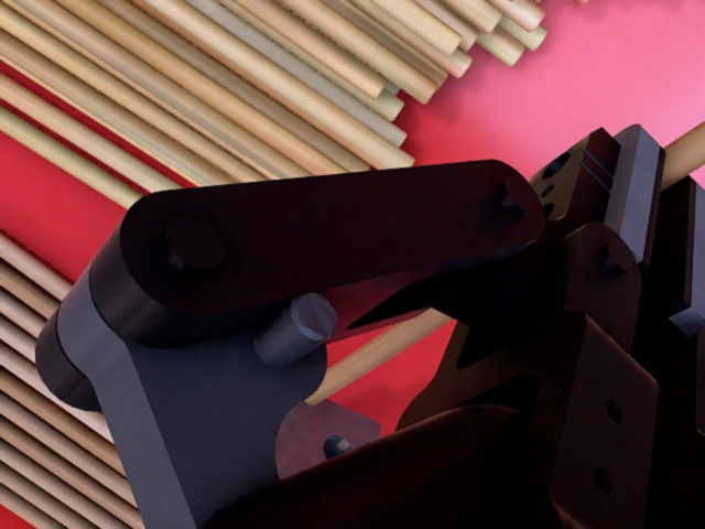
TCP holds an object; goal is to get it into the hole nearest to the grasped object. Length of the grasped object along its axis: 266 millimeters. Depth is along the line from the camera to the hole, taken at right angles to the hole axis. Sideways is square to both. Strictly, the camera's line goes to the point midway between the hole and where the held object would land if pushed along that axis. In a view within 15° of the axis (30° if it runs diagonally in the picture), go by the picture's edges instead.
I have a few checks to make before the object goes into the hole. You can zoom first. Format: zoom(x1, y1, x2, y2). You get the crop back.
zoom(200, 300, 420, 520)
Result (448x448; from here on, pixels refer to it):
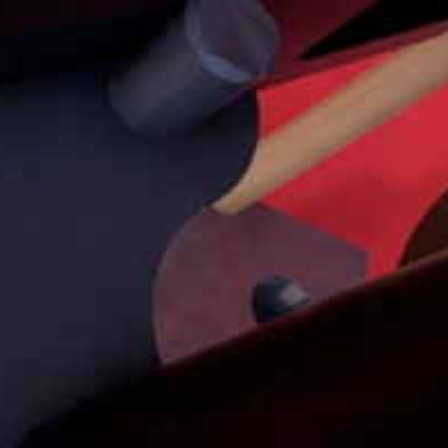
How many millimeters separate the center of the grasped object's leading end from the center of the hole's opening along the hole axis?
2.5 mm
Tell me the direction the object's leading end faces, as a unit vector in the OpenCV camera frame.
[-0.57, 0.46, 0.68]
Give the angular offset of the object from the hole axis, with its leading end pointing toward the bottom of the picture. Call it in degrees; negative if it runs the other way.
-5
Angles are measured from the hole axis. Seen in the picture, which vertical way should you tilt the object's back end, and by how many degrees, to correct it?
Up, 5°
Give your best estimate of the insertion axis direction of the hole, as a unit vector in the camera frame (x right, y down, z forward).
[-0.53, 0.53, 0.66]
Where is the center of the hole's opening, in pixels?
(281, 309)
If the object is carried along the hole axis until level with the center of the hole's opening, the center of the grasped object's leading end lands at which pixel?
(214, 200)
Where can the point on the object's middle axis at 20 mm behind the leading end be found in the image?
(301, 143)
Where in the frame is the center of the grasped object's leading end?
(222, 193)
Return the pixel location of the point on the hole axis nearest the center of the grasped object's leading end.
(290, 302)
